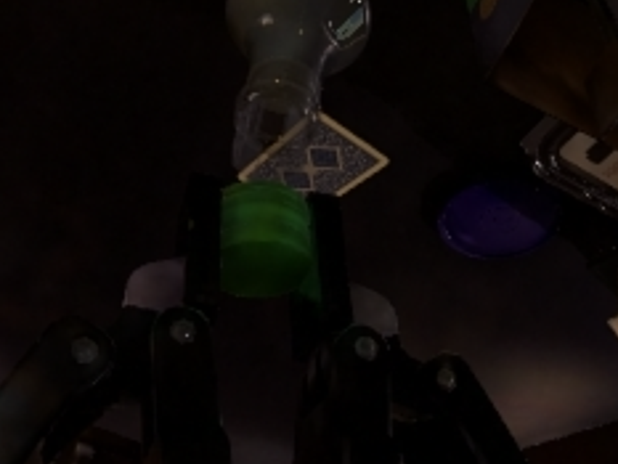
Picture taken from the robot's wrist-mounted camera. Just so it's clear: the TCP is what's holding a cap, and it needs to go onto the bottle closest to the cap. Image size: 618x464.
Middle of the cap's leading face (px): x=257, y=212
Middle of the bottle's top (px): x=267, y=161
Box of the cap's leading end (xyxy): [206, 179, 307, 242]
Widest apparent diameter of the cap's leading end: 101 px
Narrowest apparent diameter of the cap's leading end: 63 px
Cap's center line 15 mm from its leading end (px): x=259, y=263
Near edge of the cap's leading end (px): x=264, y=179
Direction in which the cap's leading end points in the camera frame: [0.00, -0.80, 0.60]
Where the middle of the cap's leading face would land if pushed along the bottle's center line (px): x=268, y=161
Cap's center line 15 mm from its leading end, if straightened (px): x=246, y=263

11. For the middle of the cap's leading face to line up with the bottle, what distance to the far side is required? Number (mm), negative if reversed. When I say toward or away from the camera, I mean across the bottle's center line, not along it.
-0.2

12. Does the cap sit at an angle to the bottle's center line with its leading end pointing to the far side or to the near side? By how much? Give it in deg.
Far side, 2 degrees
